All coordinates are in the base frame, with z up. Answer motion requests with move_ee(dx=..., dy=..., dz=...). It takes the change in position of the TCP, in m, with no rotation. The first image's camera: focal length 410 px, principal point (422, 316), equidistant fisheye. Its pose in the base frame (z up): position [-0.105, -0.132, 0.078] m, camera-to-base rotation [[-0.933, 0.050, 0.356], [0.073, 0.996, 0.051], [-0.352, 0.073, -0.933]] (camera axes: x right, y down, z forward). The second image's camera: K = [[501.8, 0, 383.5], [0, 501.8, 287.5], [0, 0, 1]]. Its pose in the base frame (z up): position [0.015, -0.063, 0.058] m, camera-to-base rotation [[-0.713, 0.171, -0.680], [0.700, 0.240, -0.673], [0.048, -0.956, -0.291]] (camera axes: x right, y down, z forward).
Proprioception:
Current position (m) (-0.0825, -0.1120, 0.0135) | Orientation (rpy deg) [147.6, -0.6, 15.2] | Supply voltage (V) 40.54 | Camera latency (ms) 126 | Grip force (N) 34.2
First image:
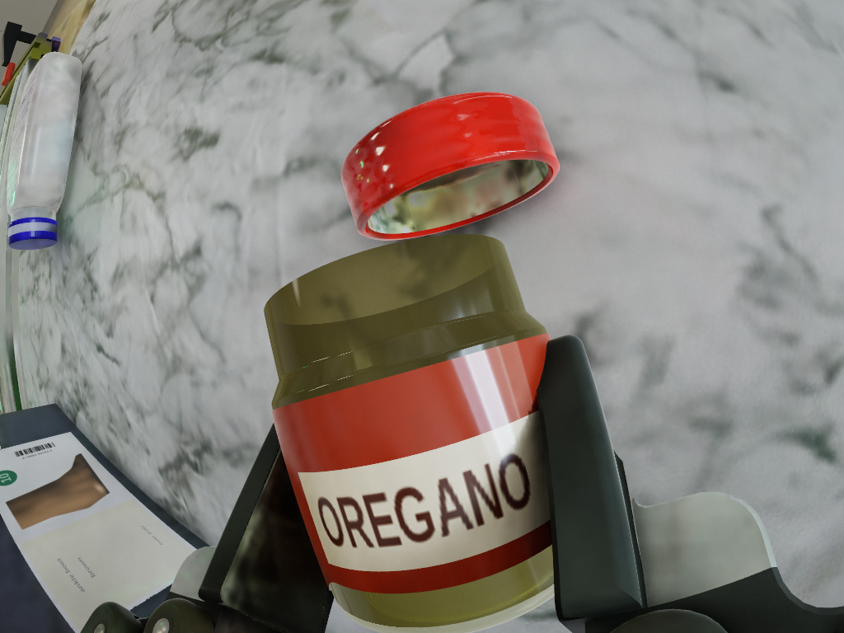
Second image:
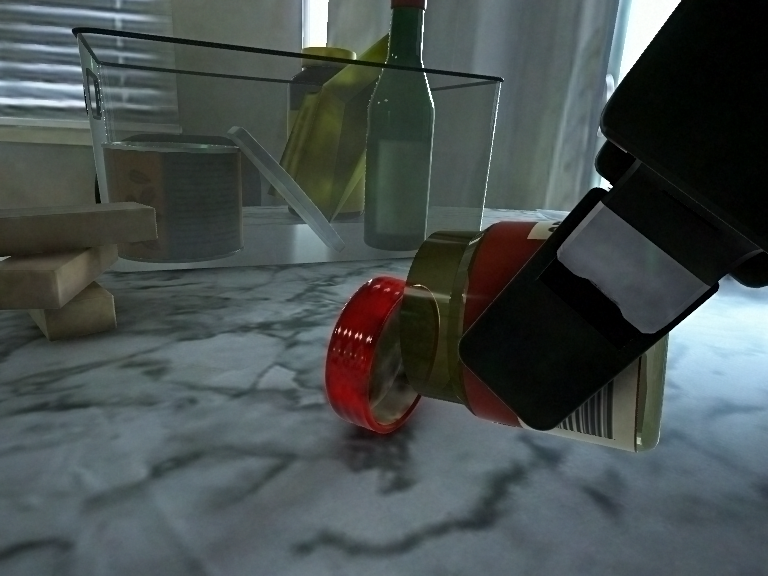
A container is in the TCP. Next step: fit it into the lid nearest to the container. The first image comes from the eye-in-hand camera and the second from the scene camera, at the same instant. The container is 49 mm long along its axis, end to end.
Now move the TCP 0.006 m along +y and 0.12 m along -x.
move_ee(dx=-0.1200, dy=0.0060, dz=0.0000)
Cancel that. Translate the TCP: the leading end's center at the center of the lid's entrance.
move_ee(dx=-0.0082, dy=-0.0166, dz=-0.0206)
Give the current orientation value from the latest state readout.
[147.6, -0.6, 15.2]
